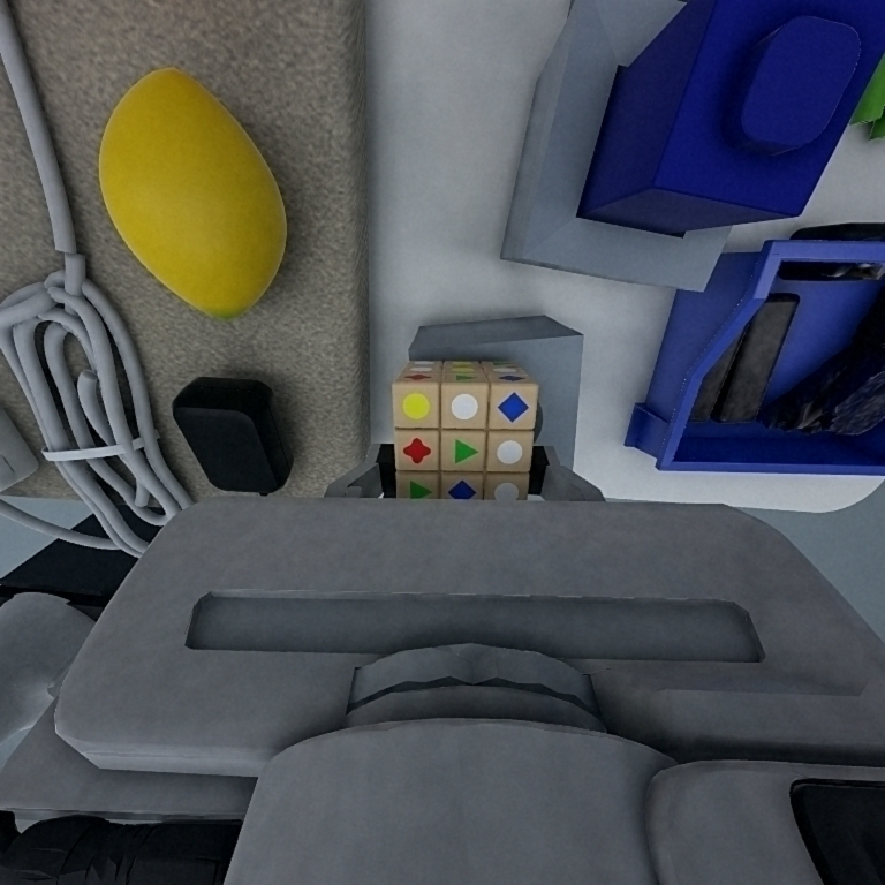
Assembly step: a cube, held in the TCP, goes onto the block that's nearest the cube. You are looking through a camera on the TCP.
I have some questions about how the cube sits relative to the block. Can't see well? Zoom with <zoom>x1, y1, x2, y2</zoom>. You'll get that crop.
<zoom>180, 110, 680, 610</zoom>
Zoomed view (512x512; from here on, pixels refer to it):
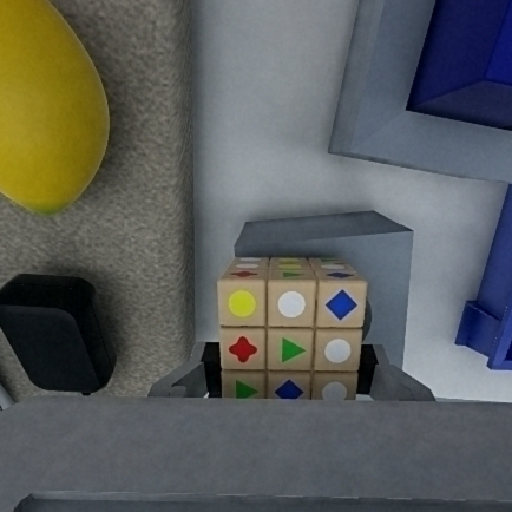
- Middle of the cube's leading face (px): (287, 310)
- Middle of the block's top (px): (324, 321)
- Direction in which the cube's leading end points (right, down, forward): [0.02, -0.36, 0.93]
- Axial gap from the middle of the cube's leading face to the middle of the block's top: 4.2 mm
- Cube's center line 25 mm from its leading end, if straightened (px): (288, 329)
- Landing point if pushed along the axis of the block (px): (286, 307)

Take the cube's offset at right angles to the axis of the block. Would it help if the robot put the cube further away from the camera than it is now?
Yes

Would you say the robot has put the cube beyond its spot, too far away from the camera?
No

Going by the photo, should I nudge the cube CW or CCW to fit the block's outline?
Nudge it 5.0° CCW.

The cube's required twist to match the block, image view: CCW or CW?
CCW

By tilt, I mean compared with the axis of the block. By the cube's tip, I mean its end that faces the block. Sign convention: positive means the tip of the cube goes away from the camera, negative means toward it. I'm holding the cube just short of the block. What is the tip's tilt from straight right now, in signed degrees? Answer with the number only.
5.4

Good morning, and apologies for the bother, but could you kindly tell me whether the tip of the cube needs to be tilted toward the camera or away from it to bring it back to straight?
Toward
